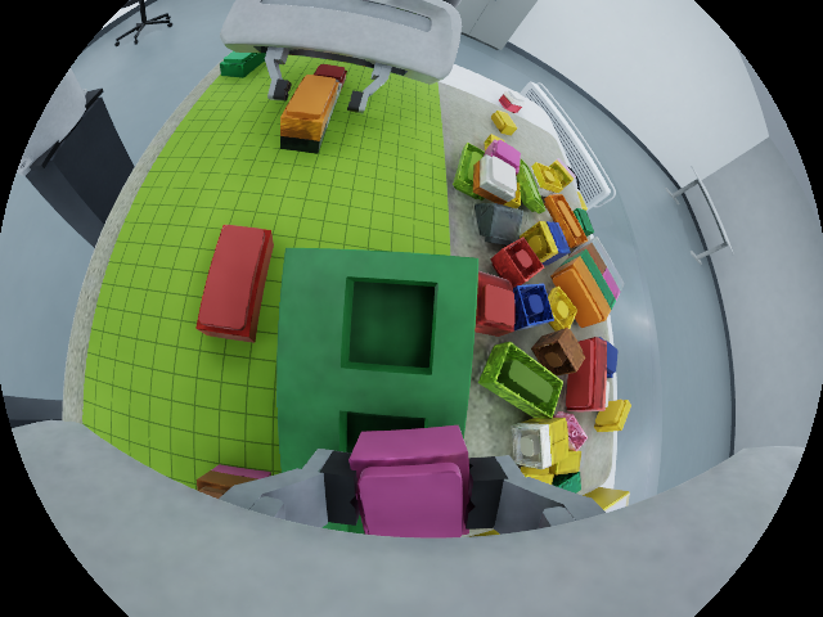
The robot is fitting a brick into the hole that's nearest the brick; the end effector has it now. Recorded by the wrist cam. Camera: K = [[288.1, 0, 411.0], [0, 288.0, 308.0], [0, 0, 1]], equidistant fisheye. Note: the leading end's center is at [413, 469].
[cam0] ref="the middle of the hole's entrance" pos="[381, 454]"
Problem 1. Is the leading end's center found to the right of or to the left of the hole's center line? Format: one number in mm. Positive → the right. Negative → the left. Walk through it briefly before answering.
Leading end at [413, 469], hole at [381, 454]
Gap along the axis ≈ 11.0 mm
Pushed straight in, it lands at [413, 455]
Its miss has a component of 32.1 px to the right
Scale that way ≈ 2.69 px/mm
Offset = 32.1 / 2.69 = 11.9 mm
Final answer: 11.9
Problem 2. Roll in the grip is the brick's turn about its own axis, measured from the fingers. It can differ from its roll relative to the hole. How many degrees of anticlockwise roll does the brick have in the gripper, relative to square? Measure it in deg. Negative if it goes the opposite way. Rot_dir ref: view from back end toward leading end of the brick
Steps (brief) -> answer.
Across its leading end, its midline runs from [367, 471] to [460, 465]
Square in the fingers, that would run from [366, 466] to [460, 470]
So it's rolled about 7° anticlockwise
Final answer: 7
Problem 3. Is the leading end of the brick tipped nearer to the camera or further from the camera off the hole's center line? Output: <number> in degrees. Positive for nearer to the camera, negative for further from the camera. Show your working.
If it were straight, the brick would be seen about 30° from end-on
It's seen about 32° from end-on
Its back end leans 32 - 30 = 2° further from the camera, so its leading end points nearer to the camera
Final answer: 2
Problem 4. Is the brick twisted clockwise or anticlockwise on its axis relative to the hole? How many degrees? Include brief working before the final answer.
Across its leading end, its midline runs from [367, 471] to [460, 465]
Matched to the hole, that would run from [366, 465] to [459, 471]
So it's rolled about 9° anticlockwise
Final answer: anticlockwise, 9°
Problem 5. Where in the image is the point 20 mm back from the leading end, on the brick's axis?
[412, 505]
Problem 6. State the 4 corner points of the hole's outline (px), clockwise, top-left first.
[339, 410], [428, 418], [421, 491], [339, 483]
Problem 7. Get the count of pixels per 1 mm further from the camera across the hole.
2.3
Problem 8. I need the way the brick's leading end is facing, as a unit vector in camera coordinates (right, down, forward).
[0.01, 0.00, 1.00]
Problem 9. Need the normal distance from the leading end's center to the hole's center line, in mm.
12.0 mm
